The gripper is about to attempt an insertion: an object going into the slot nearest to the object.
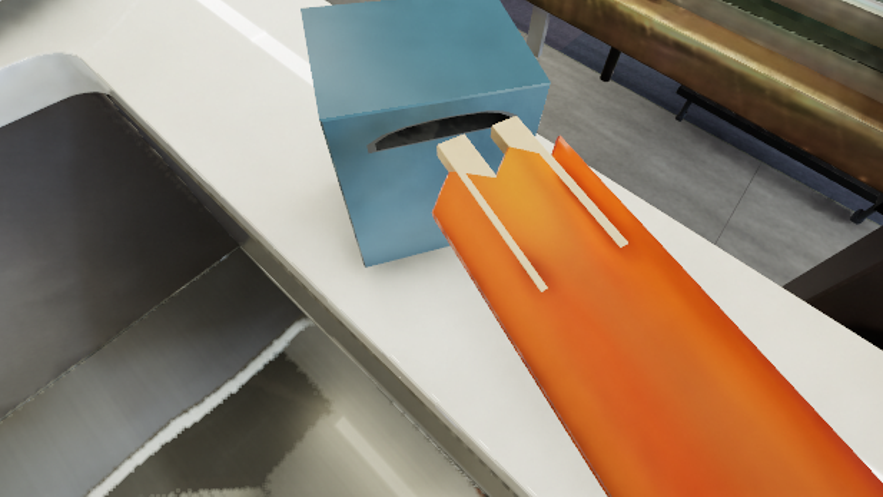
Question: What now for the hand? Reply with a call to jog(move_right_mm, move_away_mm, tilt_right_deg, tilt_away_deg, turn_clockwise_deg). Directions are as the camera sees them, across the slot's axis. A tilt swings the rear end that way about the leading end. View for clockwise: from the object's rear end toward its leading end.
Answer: jog(-4.7, 7.7, -12, -3, 0)
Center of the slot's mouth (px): [445, 127]
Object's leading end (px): [477, 135]
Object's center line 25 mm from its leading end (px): [571, 254]
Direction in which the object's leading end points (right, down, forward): [-0.53, -0.71, 0.47]
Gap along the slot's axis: 11 mm
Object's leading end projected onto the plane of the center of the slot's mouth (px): [457, 91]
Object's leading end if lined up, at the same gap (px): [462, 170]
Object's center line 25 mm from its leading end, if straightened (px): [536, 269]
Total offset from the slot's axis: 9 mm
